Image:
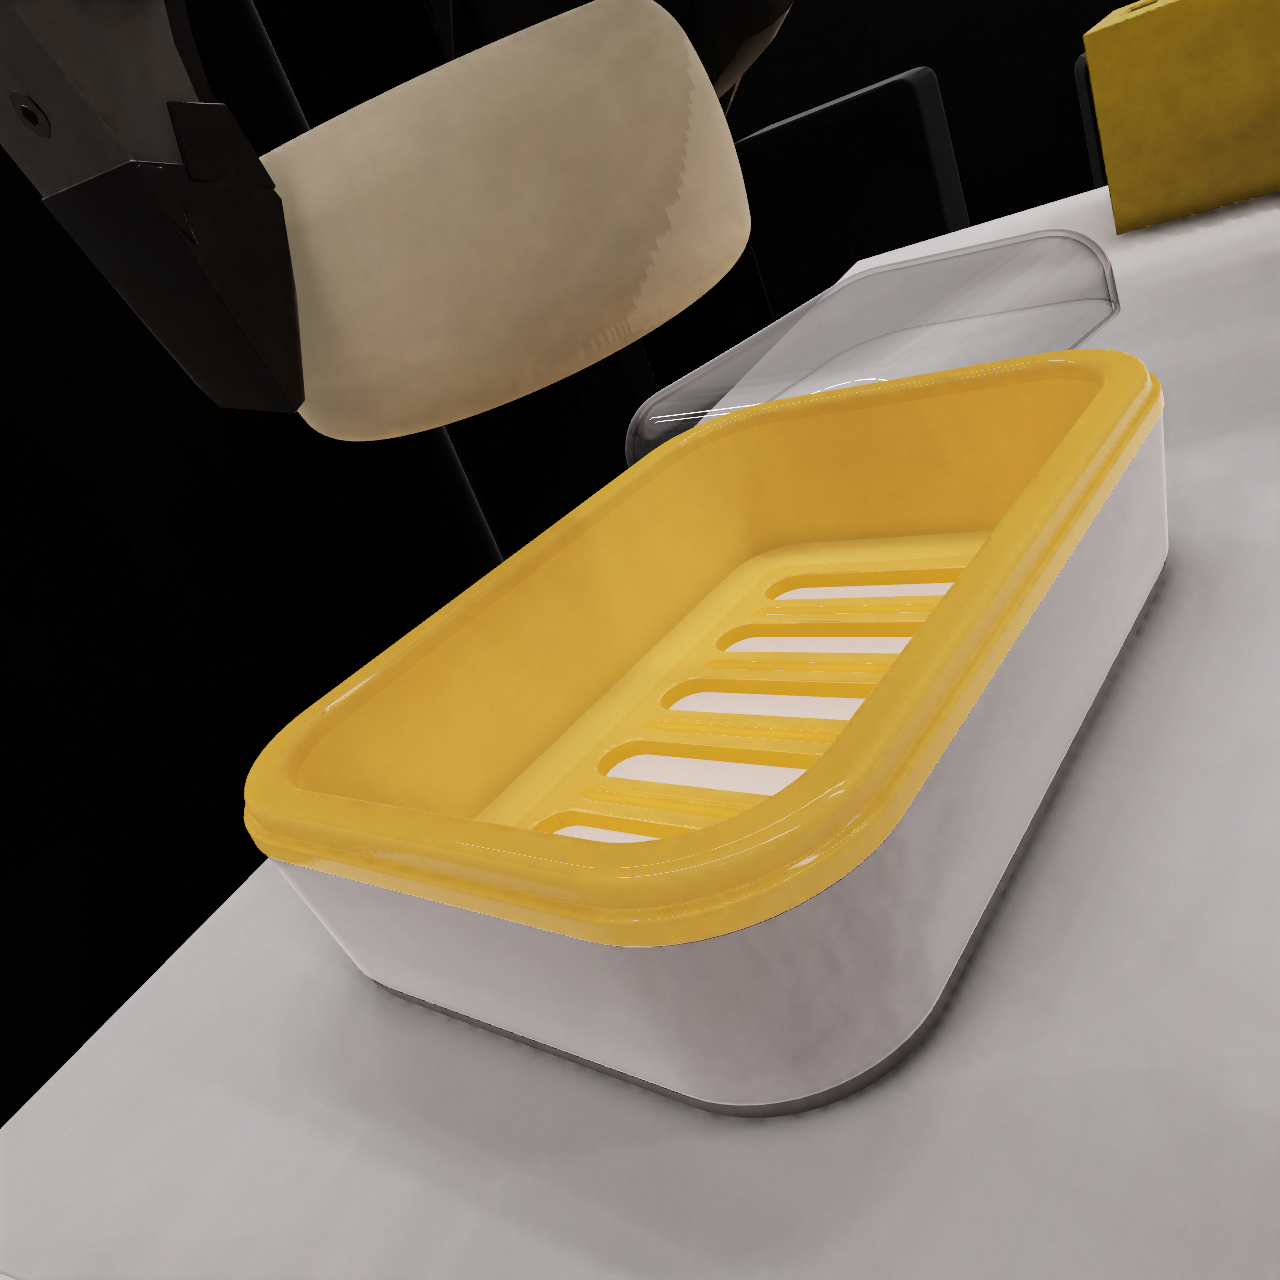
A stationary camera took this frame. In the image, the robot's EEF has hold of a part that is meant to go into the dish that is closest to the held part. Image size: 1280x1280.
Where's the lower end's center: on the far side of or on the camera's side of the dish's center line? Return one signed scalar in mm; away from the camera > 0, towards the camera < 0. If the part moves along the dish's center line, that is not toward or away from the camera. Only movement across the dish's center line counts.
11.5
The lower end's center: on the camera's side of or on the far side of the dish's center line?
far side
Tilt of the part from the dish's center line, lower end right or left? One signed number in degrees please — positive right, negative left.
2
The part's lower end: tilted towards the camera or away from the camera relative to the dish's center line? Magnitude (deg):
5 degrees away
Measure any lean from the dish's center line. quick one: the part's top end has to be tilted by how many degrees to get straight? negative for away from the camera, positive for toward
-5°
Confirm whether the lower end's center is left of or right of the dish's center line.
left
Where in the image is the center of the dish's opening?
[716, 544]
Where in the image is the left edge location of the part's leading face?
[326, 425]
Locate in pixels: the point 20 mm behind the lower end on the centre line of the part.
[468, 189]
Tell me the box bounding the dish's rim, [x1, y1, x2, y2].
[232, 343, 1134, 863]
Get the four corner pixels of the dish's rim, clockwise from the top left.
[232, 776], [707, 417], [1134, 343], [738, 863]
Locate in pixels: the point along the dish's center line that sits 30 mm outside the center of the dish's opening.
[642, 340]
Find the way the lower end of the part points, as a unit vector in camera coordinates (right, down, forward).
[0.37, 0.80, 0.48]
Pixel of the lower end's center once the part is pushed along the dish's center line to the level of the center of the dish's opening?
[621, 553]
